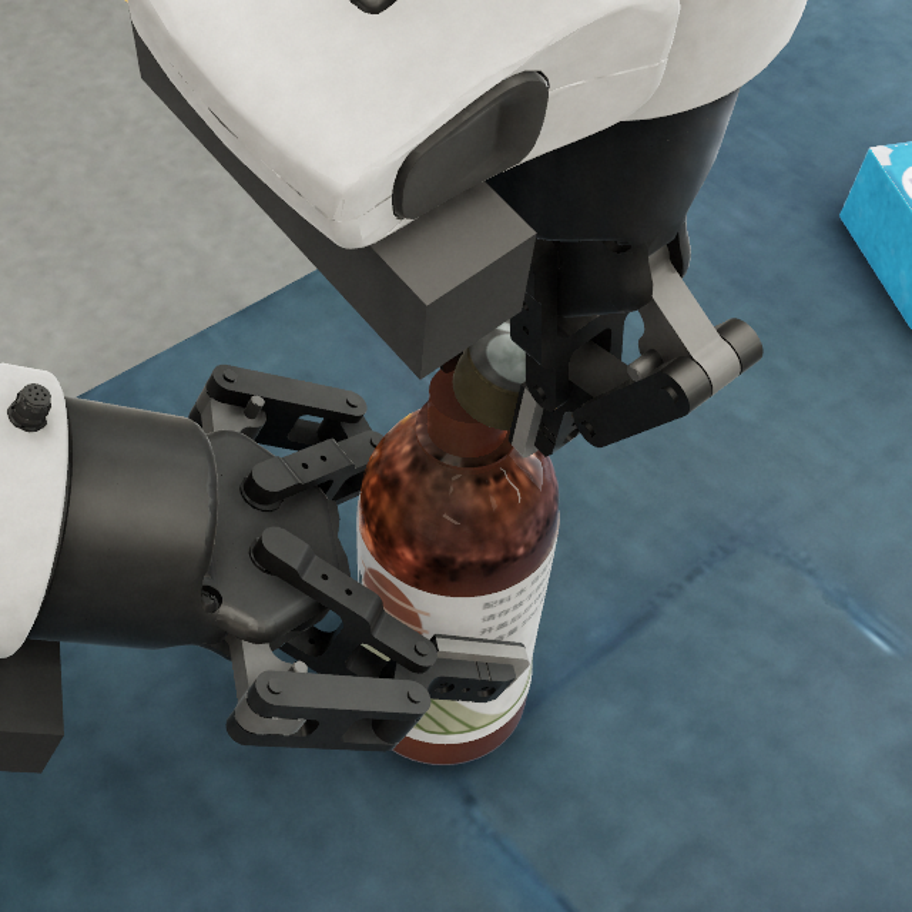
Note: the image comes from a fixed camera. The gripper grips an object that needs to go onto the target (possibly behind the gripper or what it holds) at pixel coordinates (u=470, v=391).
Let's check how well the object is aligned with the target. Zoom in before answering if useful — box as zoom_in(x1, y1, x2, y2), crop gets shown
zoom_in(350, 260, 620, 530)
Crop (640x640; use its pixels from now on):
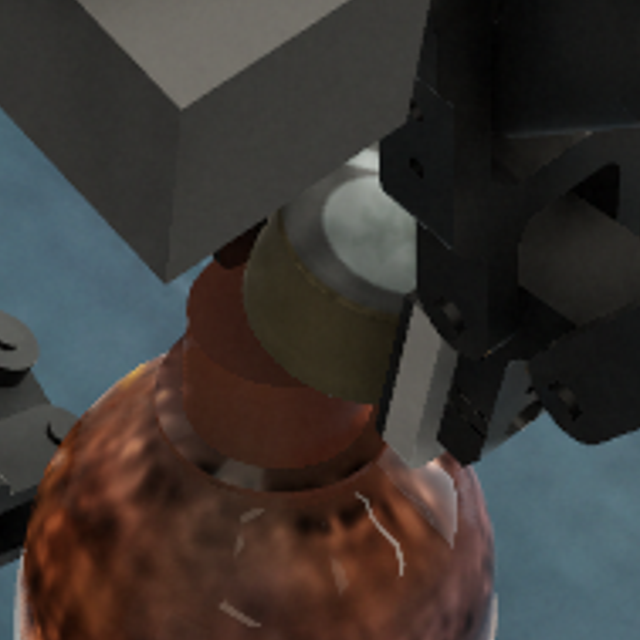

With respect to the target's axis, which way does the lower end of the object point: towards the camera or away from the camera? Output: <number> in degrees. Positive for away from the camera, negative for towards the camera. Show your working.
Lower end at [361, 307]
10 mm back along its center line: [380, 259]
If it were straight, that would be at [367, 254]
The difference has a component of 2.7 px towards the camera
At about 5.95 px/mm, that's 2.7 / 5.95 = 0.5 mm
Its tail end leans asin(0.5 / 10) = 3° that way, so its lower end points away from the camera
=> 3

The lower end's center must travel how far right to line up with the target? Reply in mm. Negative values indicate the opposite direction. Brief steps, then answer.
Lower end at [361, 307], target at [284, 312]
Gap along the axis ≈ 4.2 mm
Pushed straight on, it lands at [358, 328]
Its miss has a component of 75.1 px right
Scale that way ≈ 7.87 px/mm
Offset = 75.1 / 7.87 = 9.5 mm
=> -9.5

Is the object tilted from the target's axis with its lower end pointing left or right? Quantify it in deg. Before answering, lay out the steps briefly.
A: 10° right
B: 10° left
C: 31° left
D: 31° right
Lower end at [361, 307]
10 mm back along its center line: [380, 259]
If it were straight, that would be at [367, 254]
The difference has a component of 13.4 px right
At about 8.08 px/mm, that's 13.4 / 8.08 = 1.7 mm
Its tail end leans asin(1.7 / 10) = 10° that way, so its lower end points left
=> B

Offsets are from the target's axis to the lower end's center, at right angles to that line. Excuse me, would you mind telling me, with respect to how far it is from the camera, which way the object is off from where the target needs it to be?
Too near the camera

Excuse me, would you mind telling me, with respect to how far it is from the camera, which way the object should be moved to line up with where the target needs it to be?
Farther from the camera
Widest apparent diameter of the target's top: 196 px
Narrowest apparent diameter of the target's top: 145 px
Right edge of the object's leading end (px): [479, 331]
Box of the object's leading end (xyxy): [242, 211, 478, 406]
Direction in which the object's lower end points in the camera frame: [-0.21, 0.56, 0.80]
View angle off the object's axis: 40°
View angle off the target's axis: 41°
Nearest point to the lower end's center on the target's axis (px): [286, 290]
